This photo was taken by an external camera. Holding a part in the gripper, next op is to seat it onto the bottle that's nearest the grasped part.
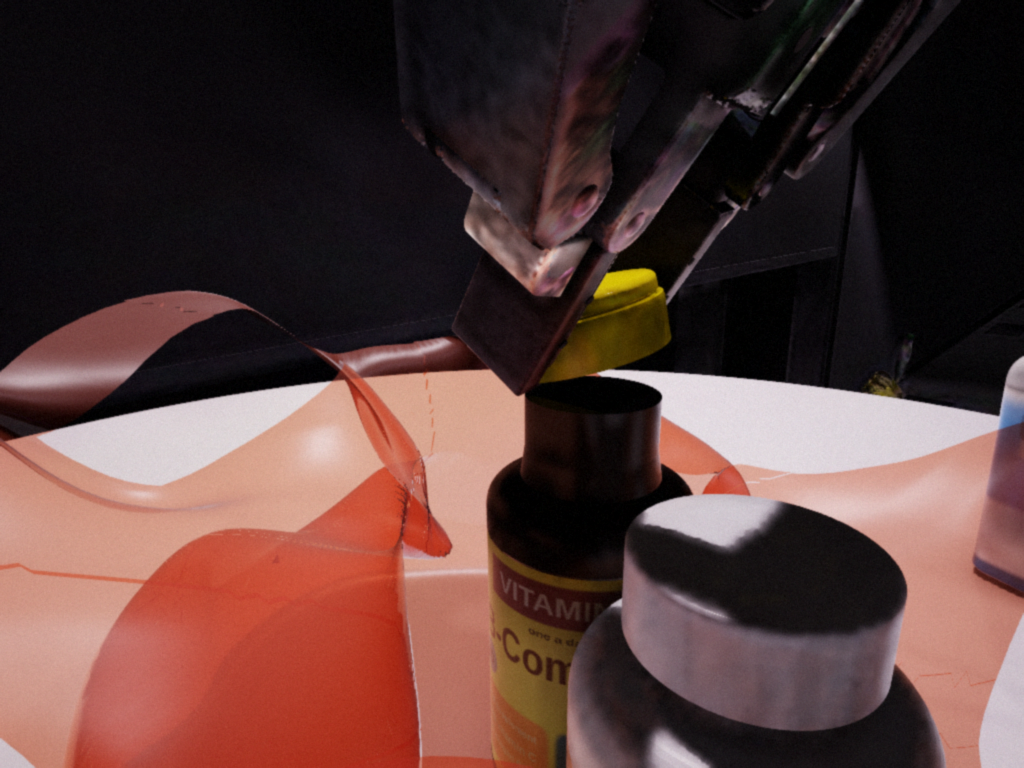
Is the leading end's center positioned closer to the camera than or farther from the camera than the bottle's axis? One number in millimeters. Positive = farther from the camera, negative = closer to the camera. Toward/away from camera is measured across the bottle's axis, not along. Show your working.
Leading end at [582, 354], bottle at [592, 393]
Gap along the axis ≈ 8.9 mm
Pushed straight on, it lands at [581, 392]
Its miss has a component of 0.7 px farther from the camera
Scale that way ≈ 1.21 px/mm
Offset = 0.7 / 1.21 = 0.6 mm
=> 0.6
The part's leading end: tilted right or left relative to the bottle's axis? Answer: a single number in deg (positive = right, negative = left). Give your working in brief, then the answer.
Leading end at [582, 354]
10 mm back along its center line: [572, 312]
If it were straight, that would be at [583, 310]
The difference has a component of 11.0 px left
At about 4.51 px/mm, that's 11.0 / 4.51 = 2.4 mm
Its top leans asin(2.4 / 10) = 14° that way, so its leading end points right
=> 14
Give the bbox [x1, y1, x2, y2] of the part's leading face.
[498, 329, 671, 384]
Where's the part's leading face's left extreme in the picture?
[499, 373]
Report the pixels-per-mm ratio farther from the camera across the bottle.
1.2
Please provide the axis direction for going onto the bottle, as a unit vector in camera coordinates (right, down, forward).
[0.01, 0.96, 0.27]
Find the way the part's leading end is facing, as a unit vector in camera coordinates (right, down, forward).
[0.25, 0.94, 0.23]
